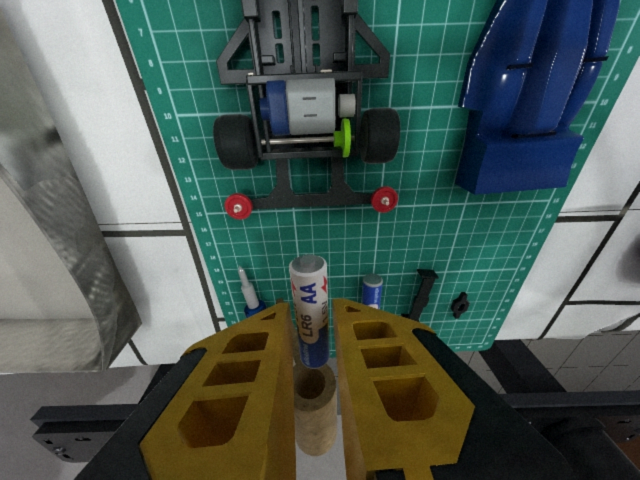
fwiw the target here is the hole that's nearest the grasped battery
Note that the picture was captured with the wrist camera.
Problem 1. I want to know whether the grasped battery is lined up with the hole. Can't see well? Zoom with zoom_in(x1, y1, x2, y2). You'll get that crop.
zoom_in(220, 230, 420, 430)
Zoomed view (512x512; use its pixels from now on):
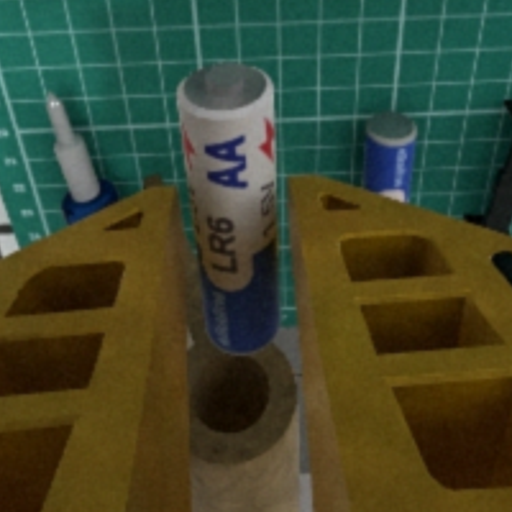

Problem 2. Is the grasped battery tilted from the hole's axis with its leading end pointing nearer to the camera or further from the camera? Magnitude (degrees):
nearer, 1 degree

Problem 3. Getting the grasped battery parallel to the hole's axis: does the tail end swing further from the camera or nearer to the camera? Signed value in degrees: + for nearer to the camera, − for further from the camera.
1
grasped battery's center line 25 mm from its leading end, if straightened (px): x=233, y=220

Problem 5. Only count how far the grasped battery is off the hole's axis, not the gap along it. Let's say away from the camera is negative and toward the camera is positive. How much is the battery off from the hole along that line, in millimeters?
+2.1 mm
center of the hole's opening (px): x=231, y=390
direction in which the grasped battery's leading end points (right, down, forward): [0.04, 0.87, 0.48]

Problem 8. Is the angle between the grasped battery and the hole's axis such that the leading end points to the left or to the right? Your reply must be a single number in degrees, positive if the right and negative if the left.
-1
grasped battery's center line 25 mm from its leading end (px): x=235, y=218
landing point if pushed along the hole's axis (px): x=250, y=399
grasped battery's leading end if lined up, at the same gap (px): x=221, y=315
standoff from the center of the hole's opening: 23.3 mm
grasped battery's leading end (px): x=243, y=323
